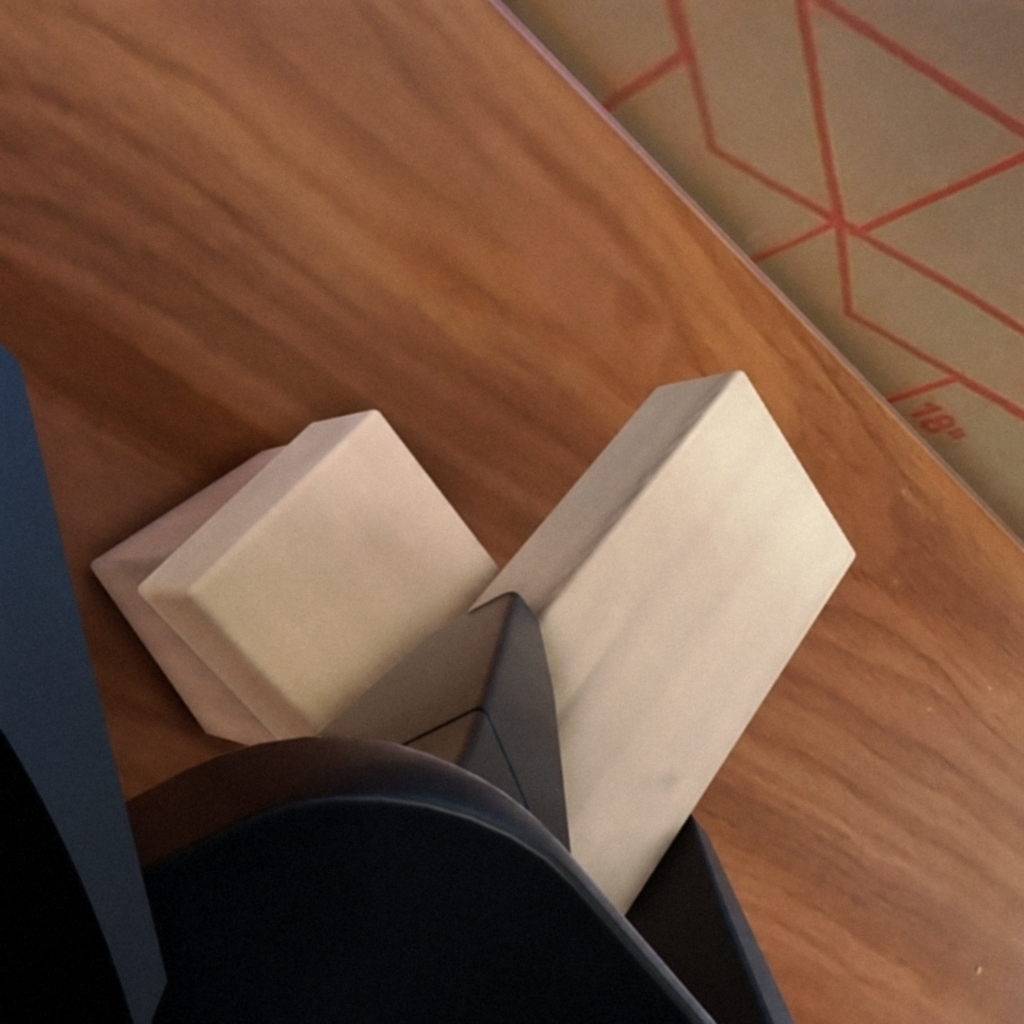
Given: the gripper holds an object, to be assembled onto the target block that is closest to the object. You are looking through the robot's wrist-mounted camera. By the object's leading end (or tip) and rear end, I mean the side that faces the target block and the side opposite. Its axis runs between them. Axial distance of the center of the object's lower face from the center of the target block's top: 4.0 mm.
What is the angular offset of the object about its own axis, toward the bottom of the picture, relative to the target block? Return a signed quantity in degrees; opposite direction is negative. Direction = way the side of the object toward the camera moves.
1.0

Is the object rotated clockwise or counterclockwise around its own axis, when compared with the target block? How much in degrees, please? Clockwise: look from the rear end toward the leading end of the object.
1.0° counterclockwise

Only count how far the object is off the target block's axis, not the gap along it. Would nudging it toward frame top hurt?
No

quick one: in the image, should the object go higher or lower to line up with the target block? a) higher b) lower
a

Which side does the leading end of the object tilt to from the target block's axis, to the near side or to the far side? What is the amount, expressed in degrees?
0.1° to the near side

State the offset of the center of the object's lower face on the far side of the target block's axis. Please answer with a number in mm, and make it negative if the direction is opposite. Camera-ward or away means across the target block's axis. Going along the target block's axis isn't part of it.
17.3

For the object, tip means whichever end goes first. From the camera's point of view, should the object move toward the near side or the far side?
Toward the near side.

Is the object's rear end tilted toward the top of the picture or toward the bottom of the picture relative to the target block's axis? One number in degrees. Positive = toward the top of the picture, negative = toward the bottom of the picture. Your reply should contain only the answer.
0.4
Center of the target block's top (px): x=373, y=597
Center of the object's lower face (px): x=509, y=742
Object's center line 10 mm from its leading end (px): x=566, y=754
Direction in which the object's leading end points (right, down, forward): [-0.59, 0.04, 0.81]
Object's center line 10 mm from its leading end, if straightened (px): x=566, y=754
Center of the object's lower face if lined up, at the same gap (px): x=392, y=598
